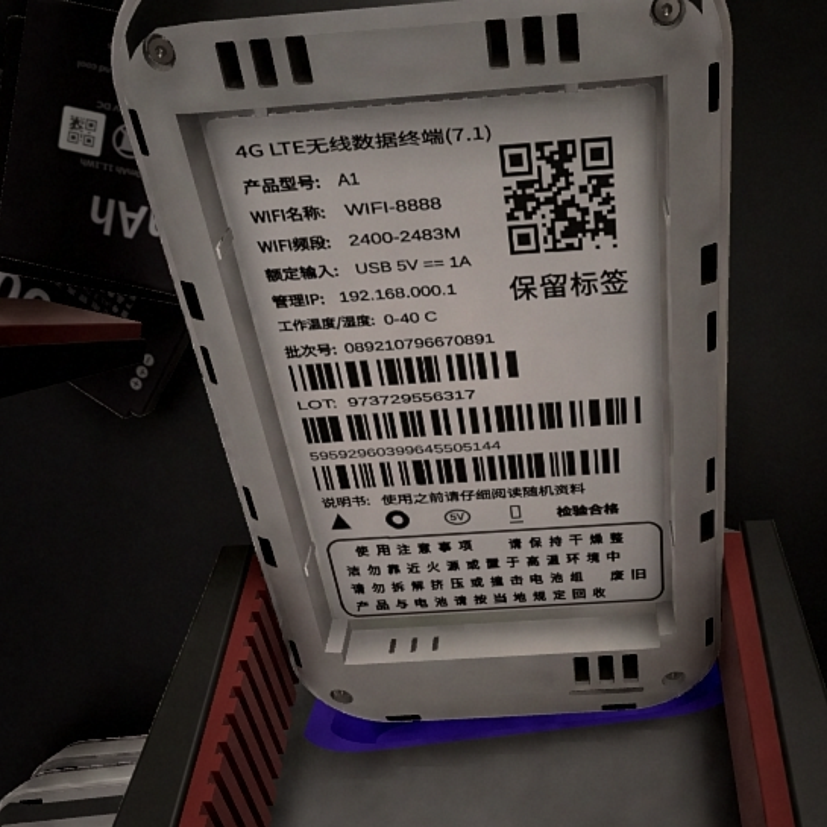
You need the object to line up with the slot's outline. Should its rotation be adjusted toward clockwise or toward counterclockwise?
It should be adjusted toward clockwise.

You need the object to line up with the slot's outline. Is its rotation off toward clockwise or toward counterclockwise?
It's off toward counterclockwise.

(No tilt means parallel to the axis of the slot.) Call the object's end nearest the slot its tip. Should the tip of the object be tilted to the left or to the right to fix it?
The tip should be tilted to the right.

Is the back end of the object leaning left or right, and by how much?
Right, 11°

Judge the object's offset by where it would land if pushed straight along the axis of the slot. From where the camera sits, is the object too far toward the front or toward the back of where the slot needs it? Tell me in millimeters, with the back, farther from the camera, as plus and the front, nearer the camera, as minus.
-5 mm

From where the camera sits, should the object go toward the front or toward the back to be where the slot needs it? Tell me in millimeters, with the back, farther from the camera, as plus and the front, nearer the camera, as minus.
+5 mm

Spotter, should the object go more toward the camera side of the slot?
No
